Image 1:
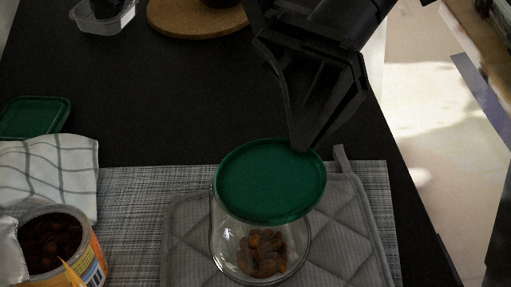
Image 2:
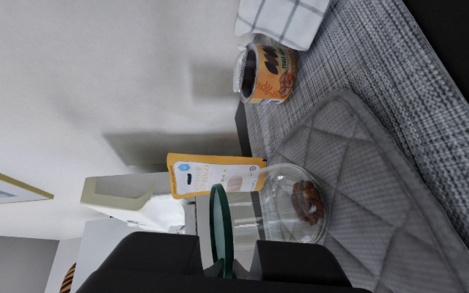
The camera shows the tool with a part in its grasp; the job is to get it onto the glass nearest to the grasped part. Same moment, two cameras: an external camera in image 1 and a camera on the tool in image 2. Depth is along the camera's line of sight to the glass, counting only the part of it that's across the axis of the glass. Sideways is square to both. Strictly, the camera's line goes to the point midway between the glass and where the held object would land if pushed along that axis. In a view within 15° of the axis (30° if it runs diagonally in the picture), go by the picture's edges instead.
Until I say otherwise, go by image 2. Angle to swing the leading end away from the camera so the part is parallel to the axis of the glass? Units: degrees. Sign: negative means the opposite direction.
-1.0

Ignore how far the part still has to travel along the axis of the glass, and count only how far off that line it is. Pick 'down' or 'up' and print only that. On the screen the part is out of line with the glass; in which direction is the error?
down

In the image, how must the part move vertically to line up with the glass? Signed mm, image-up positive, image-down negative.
+15.0 mm
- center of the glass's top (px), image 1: (251, 181)
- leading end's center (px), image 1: (269, 181)
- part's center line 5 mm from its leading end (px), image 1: (269, 177)
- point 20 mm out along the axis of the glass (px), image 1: (248, 164)
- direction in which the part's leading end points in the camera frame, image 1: [0.11, 0.73, 0.67]
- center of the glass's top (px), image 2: (224, 211)
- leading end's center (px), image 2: (221, 228)
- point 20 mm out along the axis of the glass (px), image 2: (205, 214)
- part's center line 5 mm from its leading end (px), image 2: (216, 229)
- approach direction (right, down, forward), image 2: [0.96, -0.03, 0.27]
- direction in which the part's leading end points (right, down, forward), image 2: [0.96, -0.01, 0.27]
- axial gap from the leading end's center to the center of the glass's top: 4.0 mm
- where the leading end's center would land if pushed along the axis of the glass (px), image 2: (225, 227)
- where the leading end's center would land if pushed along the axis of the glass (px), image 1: (270, 185)
